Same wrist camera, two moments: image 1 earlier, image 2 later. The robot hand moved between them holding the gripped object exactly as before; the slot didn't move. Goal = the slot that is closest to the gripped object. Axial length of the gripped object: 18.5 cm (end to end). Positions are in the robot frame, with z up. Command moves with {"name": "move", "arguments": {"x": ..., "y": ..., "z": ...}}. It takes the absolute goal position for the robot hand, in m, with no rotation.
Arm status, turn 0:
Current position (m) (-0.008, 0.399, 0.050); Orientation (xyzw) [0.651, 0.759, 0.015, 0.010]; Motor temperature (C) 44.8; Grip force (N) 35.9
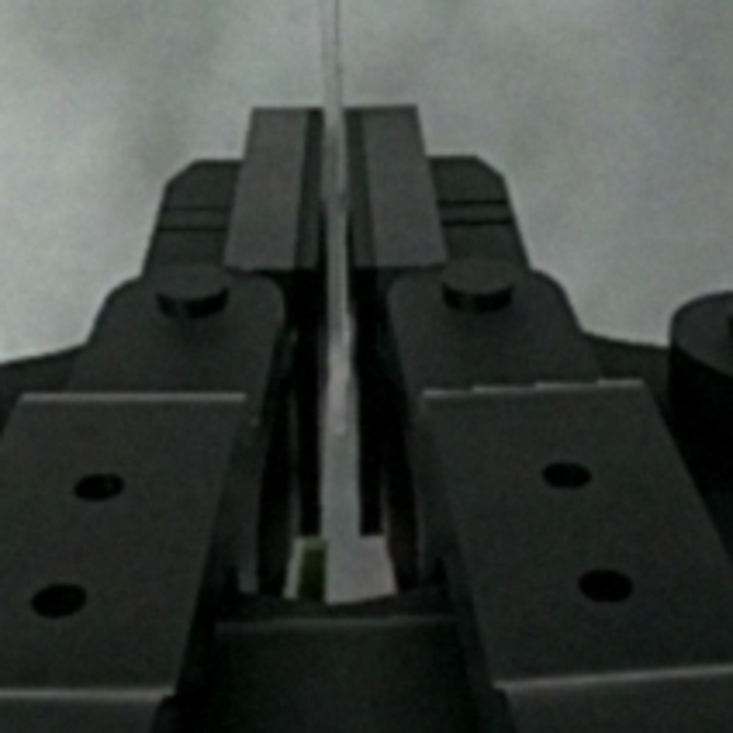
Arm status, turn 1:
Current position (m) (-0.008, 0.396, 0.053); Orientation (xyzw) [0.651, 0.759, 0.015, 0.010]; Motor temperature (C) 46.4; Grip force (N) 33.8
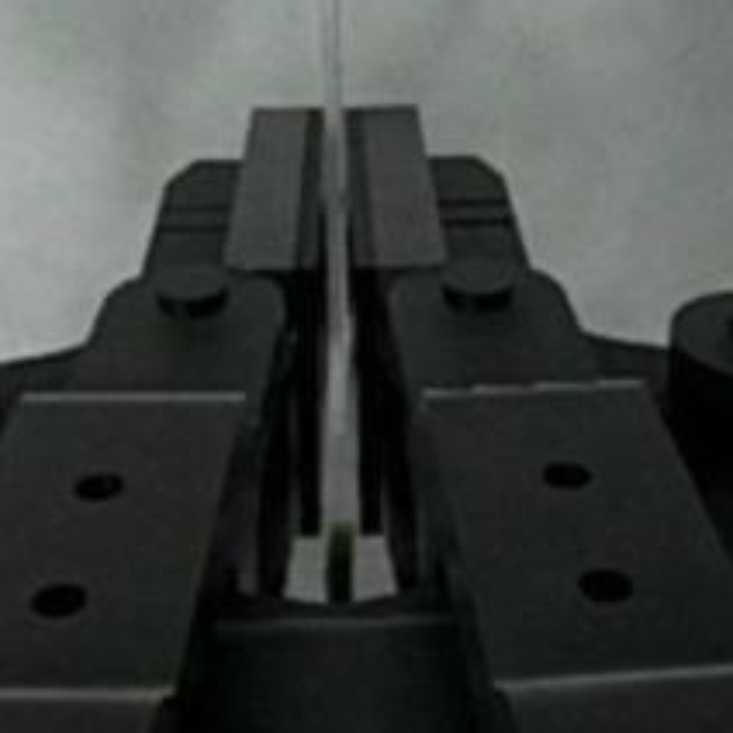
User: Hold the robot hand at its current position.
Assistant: {"name": "move", "arguments": {"x": -0.008, "y": 0.396, "z": 0.053}}
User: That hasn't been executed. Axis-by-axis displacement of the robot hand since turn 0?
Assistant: (0.000, -0.003, 0.003)
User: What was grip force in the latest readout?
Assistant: 33.8 N
